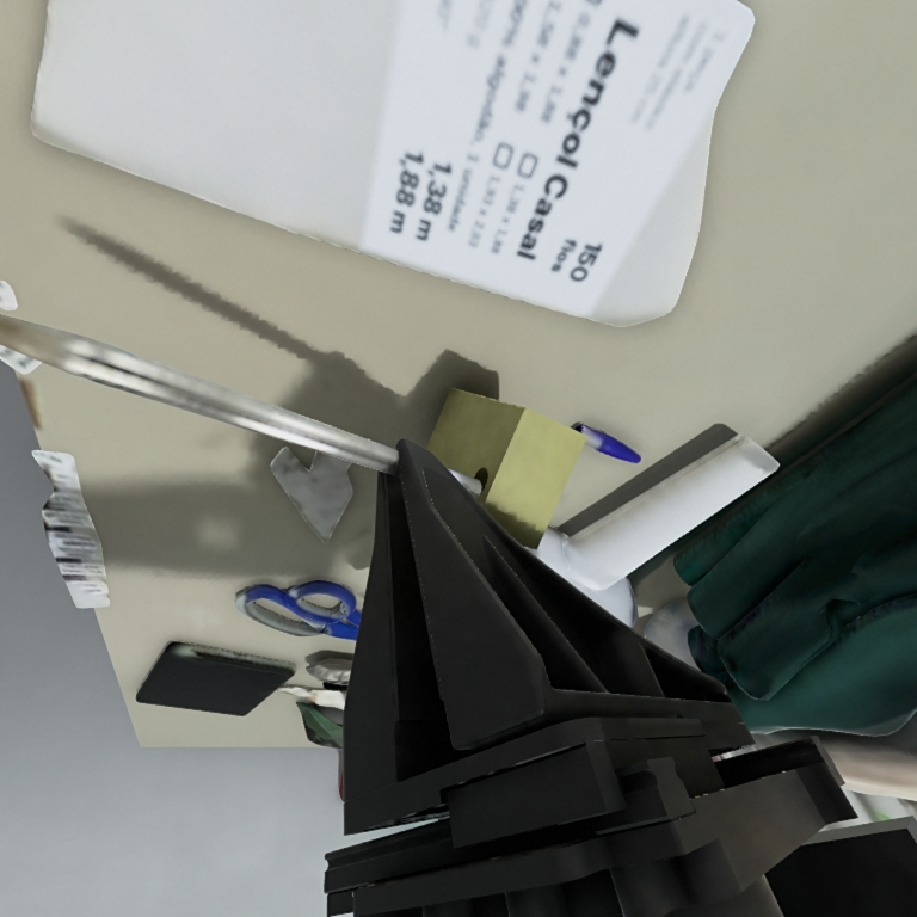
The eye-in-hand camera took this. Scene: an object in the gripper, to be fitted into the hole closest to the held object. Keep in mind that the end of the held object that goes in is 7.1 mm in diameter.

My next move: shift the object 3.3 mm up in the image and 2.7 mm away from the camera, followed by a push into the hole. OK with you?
No. Swing the object's rear end 20° away from the camera, pivoting on its leading end. Then make that move, and guide it straight in.
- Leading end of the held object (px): x=473, y=489
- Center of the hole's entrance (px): x=479, y=481
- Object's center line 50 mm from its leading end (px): x=351, y=448
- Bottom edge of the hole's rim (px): x=475, y=495
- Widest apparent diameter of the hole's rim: 29 px
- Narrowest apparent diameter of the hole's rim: 14 px
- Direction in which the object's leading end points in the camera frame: [0.67, 0.26, 0.70]
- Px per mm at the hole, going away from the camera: 1.3
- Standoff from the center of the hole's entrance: 2.7 mm
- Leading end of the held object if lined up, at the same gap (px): x=473, y=478
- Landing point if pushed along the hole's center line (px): x=480, y=491
